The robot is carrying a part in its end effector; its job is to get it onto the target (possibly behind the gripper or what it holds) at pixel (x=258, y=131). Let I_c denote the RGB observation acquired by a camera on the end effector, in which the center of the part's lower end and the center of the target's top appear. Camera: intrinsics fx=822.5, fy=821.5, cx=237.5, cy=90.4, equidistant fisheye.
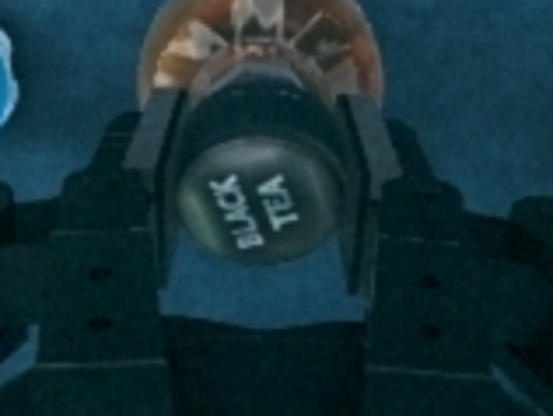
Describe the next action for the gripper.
Swing the part's rear end 21° up in the image, pivoting on its leading end. Then slide it straight on.
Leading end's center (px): x=261, y=149
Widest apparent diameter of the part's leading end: 165 px
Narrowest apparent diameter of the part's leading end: 133 px
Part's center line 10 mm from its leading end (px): x=260, y=183
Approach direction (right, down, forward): [0.03, -0.18, 0.98]
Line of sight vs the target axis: 14°
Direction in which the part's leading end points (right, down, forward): [0.03, -0.53, 0.85]

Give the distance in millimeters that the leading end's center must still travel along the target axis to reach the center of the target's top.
Hard to tell when looking along the axis: probably 1 to 18 mm. A side view would settle it.
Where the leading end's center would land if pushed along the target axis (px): x=261, y=132
